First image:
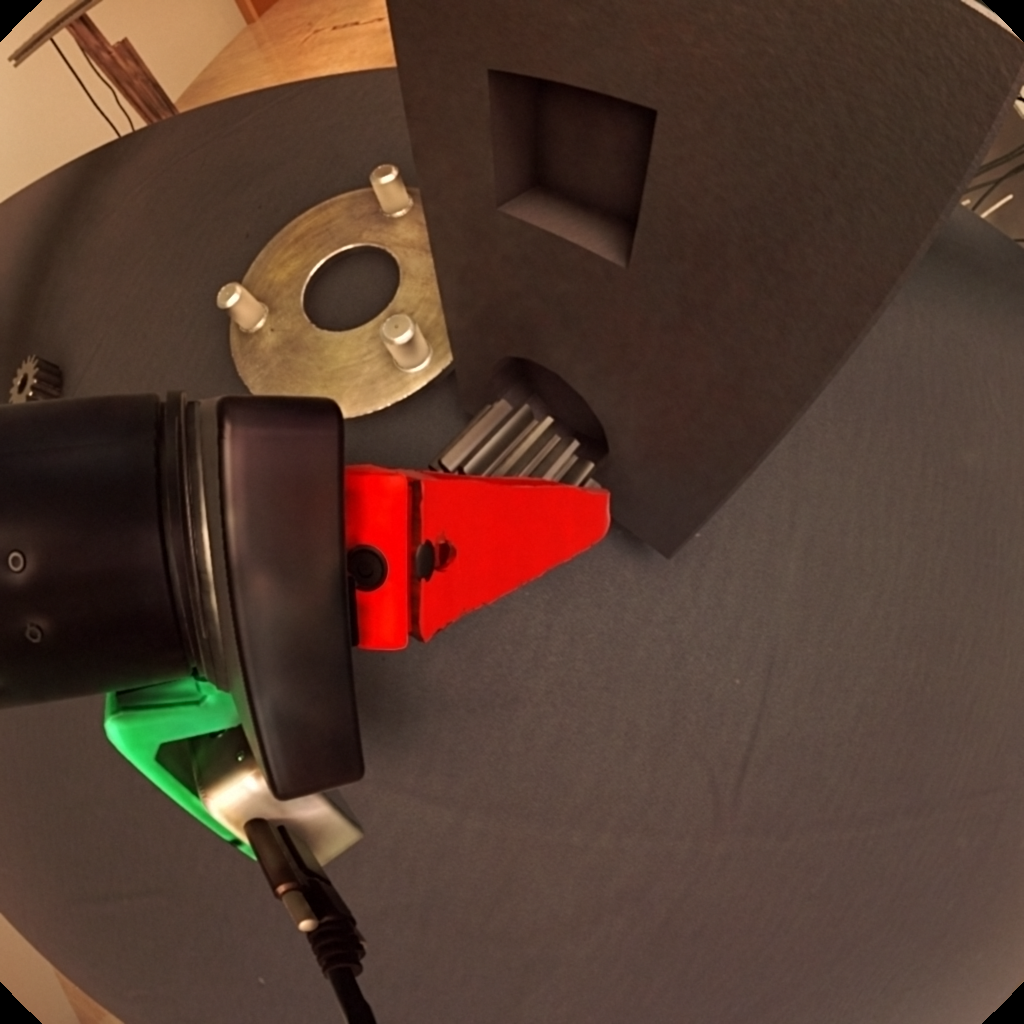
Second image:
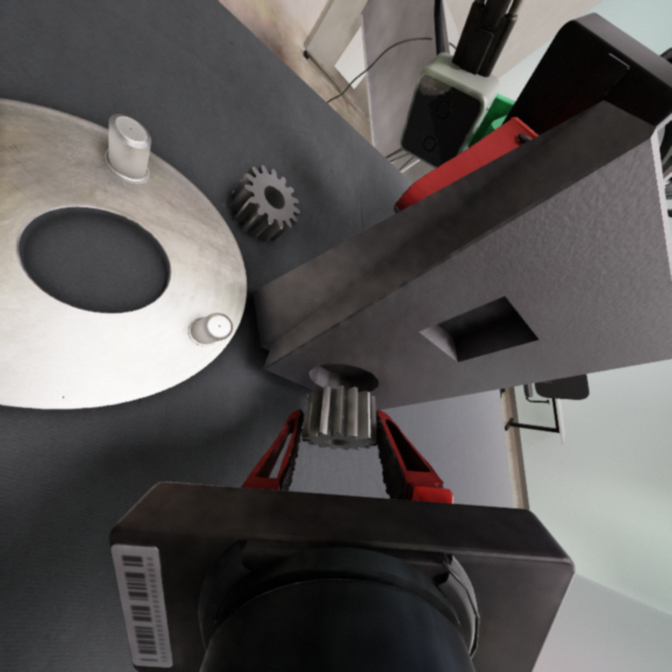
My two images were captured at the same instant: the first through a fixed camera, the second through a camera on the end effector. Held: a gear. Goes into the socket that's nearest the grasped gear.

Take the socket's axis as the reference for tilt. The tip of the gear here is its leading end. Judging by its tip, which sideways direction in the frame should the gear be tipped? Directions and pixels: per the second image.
Right
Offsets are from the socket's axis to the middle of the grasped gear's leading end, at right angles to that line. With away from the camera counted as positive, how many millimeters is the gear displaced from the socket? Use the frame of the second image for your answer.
7 mm
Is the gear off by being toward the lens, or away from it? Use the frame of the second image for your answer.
Away from the lens, 7 mm.
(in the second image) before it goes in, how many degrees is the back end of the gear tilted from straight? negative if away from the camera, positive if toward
+2°
